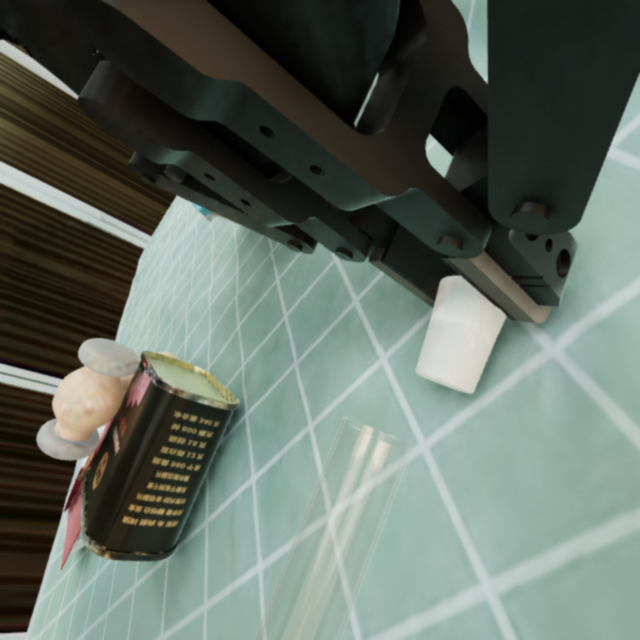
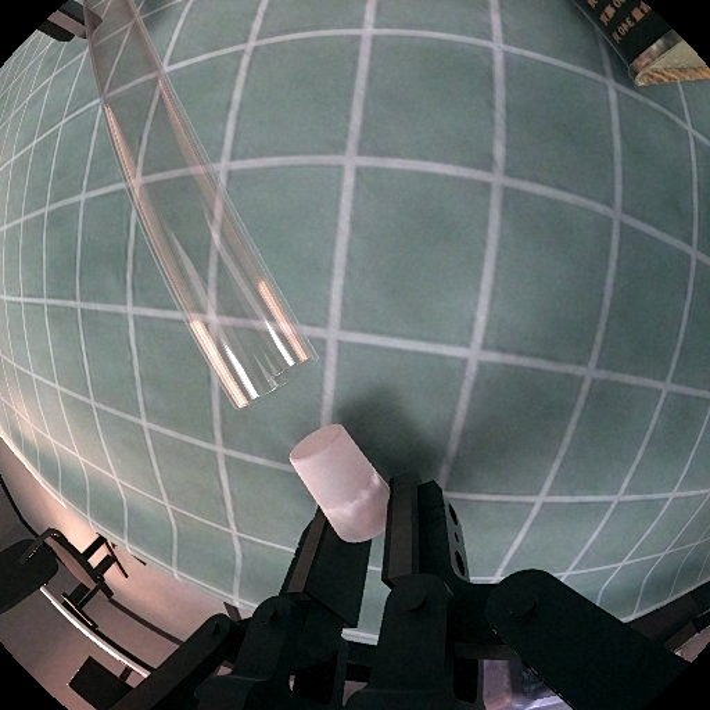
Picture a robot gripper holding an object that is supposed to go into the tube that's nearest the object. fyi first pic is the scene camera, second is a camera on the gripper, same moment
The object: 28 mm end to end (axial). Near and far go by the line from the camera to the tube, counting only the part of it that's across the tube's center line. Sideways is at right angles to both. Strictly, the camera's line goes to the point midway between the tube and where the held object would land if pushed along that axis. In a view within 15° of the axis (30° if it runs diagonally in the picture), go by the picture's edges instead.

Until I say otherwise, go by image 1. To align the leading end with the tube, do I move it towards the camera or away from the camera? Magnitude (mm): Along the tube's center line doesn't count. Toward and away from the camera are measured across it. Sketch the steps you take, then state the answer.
Image 1: leading end at [443, 383], tube at [377, 431]
Image 2: leading end at [314, 441], tube at [277, 383]
Let g be the gap along the axis, d the offset away from image 1's camera, and s the offset to the right in image 1
s ≈ 11.4 mm
In image 1 it looks 19.0 mm out along the axis: 0.99 g + 0.11 d - 0.01 s = 19.0
In image 2 it looks 0.1 mm across the axis (right is positive): 0.95 d - 0.32 s = 0.1
Solving: g = 18.9 mm, d = 3.9 mm
So: towards, 3.9 mm
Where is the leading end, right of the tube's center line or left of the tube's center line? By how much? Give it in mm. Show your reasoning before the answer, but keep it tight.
Leading end at [443, 383], tube at [377, 431]
Gap along the axis ≈ 18.7 mm
Pushed straight in, it lands at [418, 448]
Its miss has a component of 44.6 px right
Scale that way ≈ 3.92 px/mm
Offset = 44.6 / 3.92 = 11.4 mm
So: right, 11.4 mm
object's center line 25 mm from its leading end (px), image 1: [472, 299]
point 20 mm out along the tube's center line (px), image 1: [404, 362]
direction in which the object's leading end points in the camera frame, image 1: [-0.37, 0.92, -0.10]
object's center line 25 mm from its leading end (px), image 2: [363, 510]
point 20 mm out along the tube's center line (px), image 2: [327, 461]
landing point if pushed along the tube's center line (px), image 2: [274, 377]
